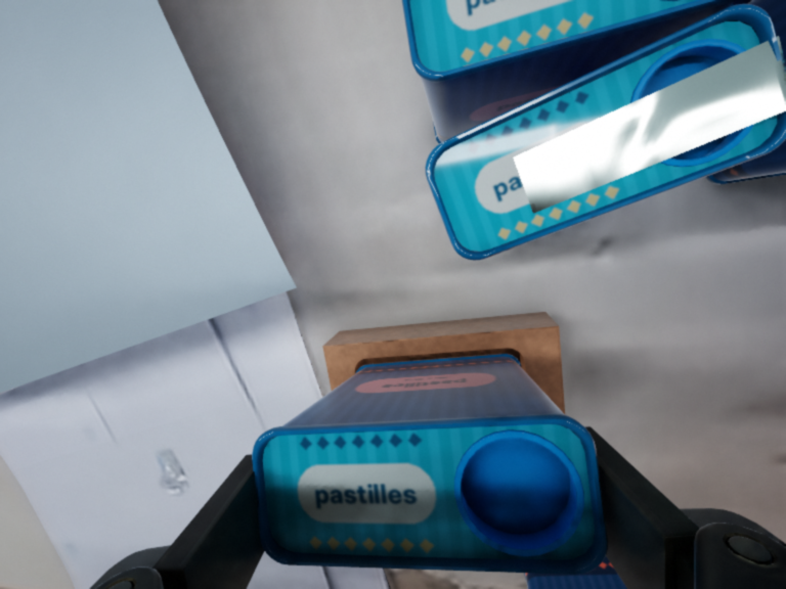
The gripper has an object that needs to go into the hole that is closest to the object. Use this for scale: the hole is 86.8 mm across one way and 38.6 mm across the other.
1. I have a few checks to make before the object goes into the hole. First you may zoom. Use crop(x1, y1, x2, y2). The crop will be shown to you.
crop(150, 169, 570, 589)
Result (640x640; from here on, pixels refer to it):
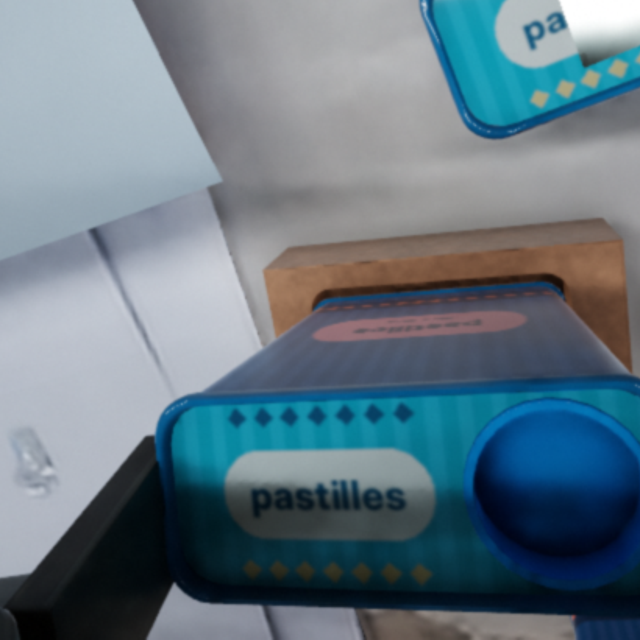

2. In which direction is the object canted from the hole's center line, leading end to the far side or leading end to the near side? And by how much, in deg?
far side, 12°
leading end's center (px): (437, 341)
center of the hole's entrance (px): (438, 335)
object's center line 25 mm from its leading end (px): (431, 364)
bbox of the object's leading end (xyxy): [314, 280, 571, 398]
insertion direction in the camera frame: [0.19, -0.20, 0.96]
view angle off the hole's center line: 27°
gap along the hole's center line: 6 mm
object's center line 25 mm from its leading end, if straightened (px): (431, 383)
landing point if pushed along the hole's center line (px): (438, 332)
